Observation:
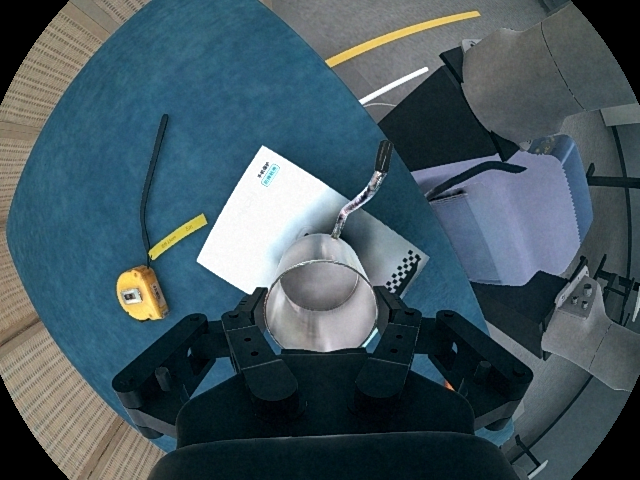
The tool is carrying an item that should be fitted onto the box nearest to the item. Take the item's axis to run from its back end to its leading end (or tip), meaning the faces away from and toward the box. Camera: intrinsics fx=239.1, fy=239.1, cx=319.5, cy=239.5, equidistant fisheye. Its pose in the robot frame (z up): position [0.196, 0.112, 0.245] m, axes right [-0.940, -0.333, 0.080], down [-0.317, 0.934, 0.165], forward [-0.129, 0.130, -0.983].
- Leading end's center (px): (319,274)
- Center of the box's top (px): (316,261)
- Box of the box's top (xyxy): [195, 143, 430, 353]
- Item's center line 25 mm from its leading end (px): (319,283)
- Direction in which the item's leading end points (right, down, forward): [-0.01, -0.15, 0.99]
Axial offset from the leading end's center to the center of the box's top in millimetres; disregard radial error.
Unclear from this far: about 0 to 10 mm. A closer look would settle it.
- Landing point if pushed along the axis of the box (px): (319,272)
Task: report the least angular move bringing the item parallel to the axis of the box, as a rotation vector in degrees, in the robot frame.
[1, -4, 0]
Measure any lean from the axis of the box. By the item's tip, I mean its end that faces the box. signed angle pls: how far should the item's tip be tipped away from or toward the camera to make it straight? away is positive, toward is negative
-2°
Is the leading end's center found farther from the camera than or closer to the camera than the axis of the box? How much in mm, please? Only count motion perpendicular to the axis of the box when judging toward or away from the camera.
10.9 mm farther
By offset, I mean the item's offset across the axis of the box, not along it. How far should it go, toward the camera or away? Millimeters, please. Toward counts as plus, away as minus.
+10.9 mm
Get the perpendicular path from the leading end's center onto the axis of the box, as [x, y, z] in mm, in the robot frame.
[5.7, -9.3, 0.0]
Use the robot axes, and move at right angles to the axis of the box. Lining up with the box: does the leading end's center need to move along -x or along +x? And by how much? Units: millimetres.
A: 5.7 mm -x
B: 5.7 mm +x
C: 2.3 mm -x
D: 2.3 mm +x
B
